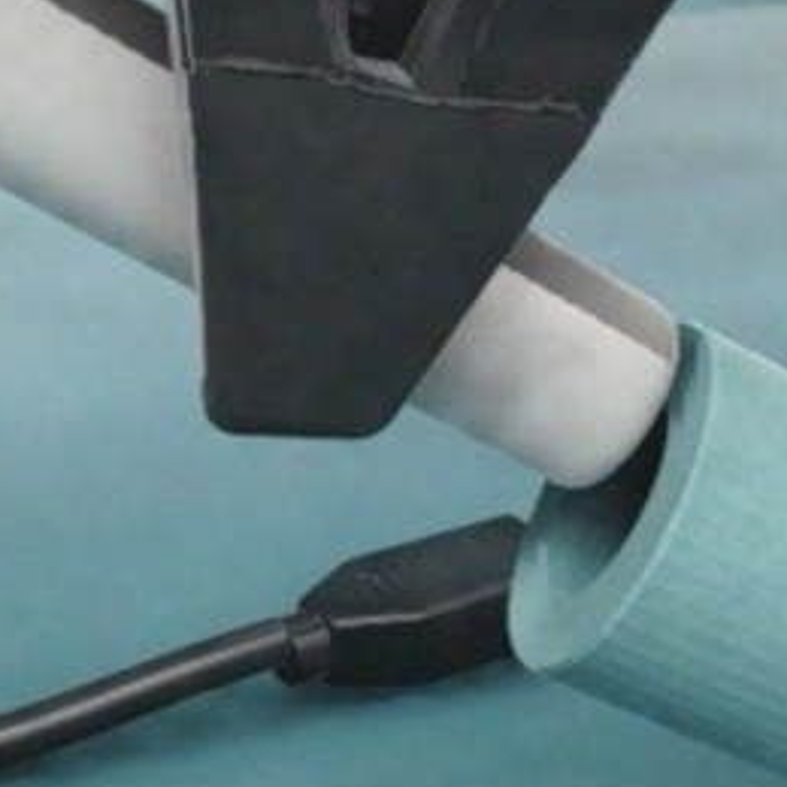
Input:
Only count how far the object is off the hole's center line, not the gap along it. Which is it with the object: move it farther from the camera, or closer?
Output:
Move it closer to the camera, 1 mm.
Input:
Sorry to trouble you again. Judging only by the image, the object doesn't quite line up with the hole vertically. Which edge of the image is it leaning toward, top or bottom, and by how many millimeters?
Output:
Top, 7 mm
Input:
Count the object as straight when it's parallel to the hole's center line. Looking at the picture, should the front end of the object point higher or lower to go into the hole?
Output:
higher
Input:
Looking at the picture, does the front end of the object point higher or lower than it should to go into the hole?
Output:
lower
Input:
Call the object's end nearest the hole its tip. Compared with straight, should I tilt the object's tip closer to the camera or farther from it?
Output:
Closer to the camera.
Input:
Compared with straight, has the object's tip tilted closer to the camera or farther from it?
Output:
Farther from the camera.
